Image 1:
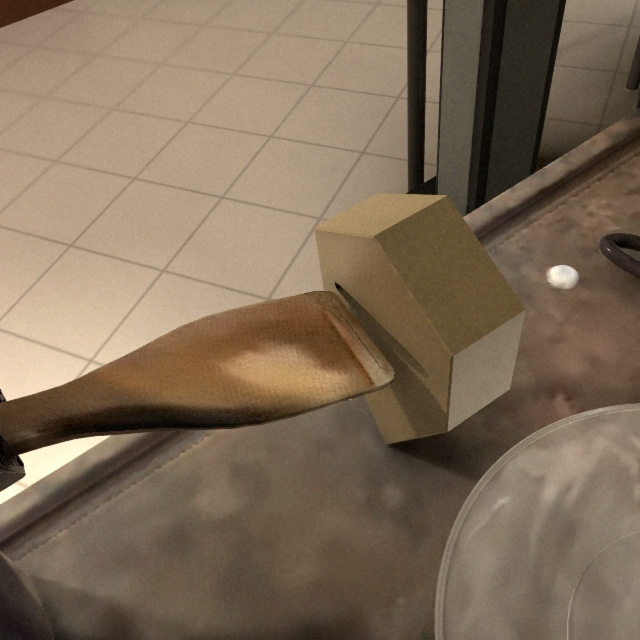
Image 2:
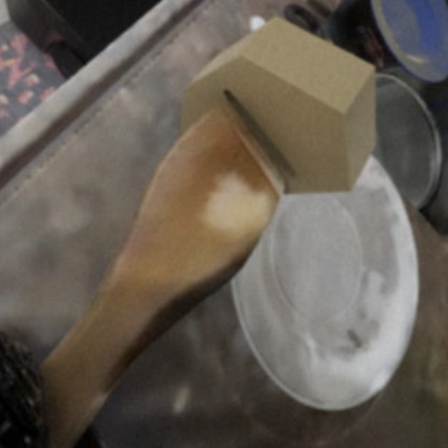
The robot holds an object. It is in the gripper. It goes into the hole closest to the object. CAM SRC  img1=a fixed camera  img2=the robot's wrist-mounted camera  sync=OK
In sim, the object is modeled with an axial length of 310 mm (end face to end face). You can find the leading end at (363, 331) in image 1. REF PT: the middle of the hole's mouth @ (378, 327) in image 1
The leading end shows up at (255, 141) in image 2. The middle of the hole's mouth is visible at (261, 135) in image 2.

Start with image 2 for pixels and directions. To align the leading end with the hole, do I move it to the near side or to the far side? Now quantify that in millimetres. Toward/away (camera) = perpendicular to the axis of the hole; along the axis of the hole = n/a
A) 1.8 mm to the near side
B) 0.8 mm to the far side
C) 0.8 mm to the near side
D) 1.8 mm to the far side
D
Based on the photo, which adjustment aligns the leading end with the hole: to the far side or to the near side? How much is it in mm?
1.8 mm to the far side
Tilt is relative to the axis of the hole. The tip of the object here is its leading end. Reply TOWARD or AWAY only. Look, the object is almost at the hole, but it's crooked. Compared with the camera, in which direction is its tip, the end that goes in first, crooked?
AWAY
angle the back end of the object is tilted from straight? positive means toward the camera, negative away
+16°
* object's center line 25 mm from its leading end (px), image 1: (310, 346)
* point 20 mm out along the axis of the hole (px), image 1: (339, 351)
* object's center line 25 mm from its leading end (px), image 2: (235, 167)
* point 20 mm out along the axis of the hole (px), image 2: (241, 160)
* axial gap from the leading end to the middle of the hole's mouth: 6.9 mm
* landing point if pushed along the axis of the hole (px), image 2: (261, 133)
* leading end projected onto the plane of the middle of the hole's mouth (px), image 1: (376, 323)
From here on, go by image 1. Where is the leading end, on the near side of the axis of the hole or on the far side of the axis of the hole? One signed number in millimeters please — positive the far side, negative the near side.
-0.6
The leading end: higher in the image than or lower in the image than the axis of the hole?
higher
